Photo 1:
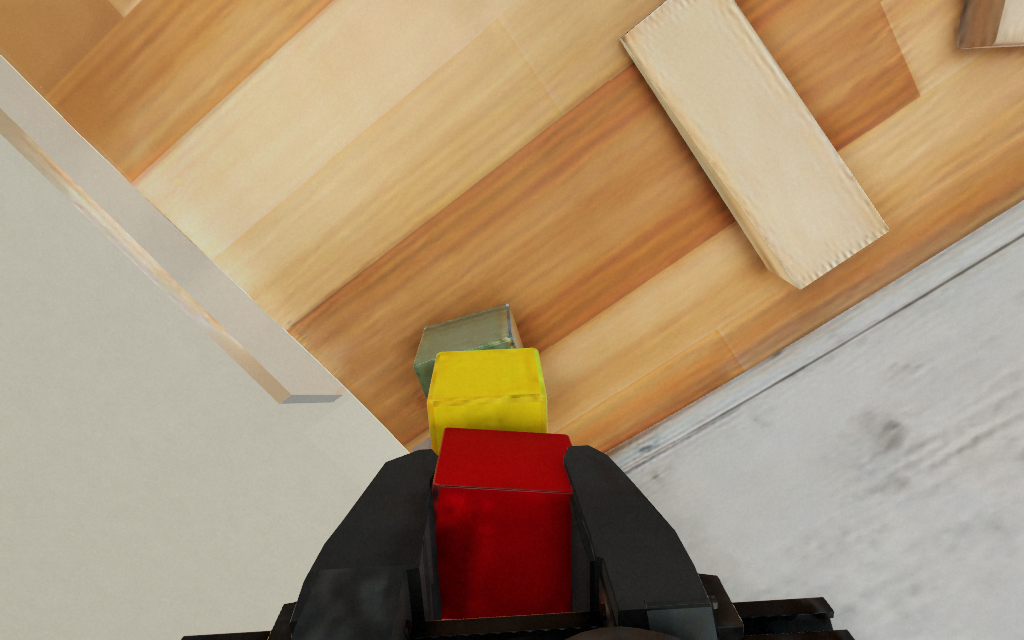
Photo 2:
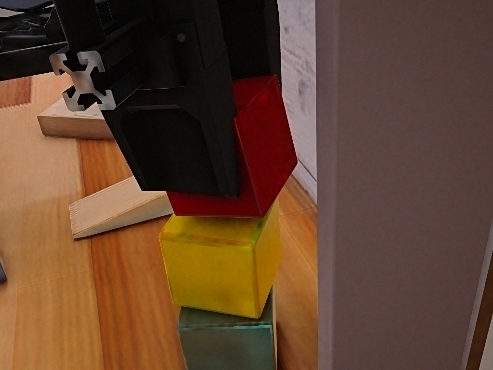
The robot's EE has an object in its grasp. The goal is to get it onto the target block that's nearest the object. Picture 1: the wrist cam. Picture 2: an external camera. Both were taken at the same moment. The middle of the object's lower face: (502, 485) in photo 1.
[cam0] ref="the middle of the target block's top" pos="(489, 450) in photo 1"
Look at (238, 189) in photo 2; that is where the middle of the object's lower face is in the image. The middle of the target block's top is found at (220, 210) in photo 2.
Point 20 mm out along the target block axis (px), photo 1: (489, 505)
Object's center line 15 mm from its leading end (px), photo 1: (503, 518)
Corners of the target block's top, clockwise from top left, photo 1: (425, 401), (547, 396), (549, 495), (435, 501)
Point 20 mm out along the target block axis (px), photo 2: (212, 152)
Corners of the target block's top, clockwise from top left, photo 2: (193, 180), (278, 188), (253, 247), (156, 234)
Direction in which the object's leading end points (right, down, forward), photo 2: [0.26, 0.84, 0.47]
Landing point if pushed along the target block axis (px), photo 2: (240, 207)
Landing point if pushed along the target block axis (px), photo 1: (502, 468)
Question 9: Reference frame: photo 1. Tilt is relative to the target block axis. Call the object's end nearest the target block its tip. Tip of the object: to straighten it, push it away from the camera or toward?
Toward
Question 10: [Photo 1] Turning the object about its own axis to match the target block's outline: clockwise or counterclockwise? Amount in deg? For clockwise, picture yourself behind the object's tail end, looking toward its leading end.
7 deg counterclockwise
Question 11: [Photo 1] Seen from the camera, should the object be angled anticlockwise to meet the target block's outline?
Yes
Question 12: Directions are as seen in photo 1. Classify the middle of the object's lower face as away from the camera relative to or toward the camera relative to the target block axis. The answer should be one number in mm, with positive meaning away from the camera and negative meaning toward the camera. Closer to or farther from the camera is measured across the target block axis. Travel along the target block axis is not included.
5.4
